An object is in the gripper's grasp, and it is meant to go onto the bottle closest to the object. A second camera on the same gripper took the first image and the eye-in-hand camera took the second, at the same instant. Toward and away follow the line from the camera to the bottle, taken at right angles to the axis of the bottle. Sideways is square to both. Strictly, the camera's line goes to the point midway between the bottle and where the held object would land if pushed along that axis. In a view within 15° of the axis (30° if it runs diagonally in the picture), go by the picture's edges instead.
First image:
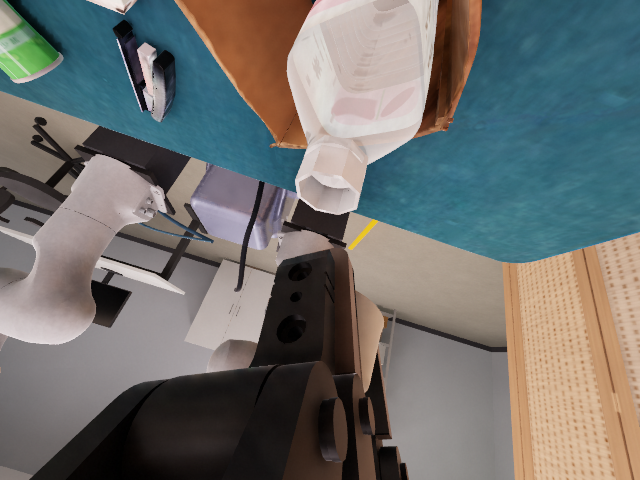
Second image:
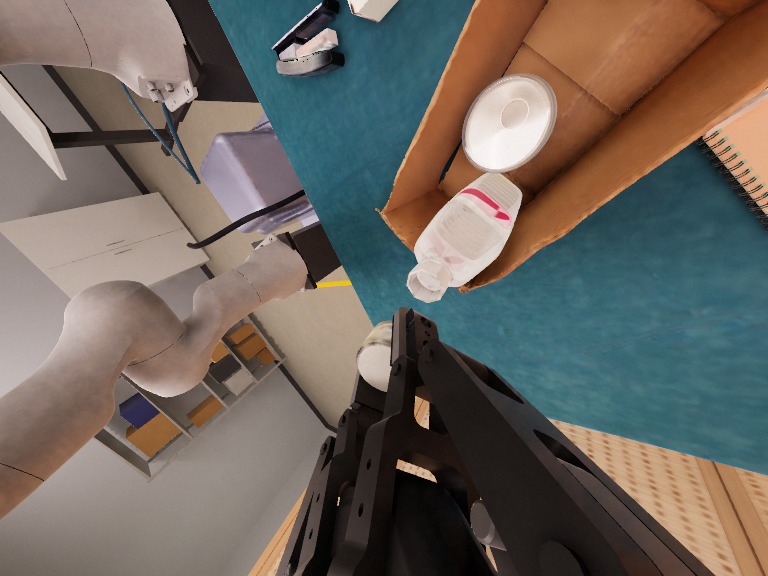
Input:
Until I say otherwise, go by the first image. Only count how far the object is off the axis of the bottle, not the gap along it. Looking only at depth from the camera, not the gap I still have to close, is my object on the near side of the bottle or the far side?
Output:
It's on the far side.
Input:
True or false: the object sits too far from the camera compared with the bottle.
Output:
True
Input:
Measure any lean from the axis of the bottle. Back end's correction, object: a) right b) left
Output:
a
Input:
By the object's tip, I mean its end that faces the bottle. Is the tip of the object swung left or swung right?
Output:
It's swung right.
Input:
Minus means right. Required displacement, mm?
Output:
14.8 mm
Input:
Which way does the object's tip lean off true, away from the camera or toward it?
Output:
Away
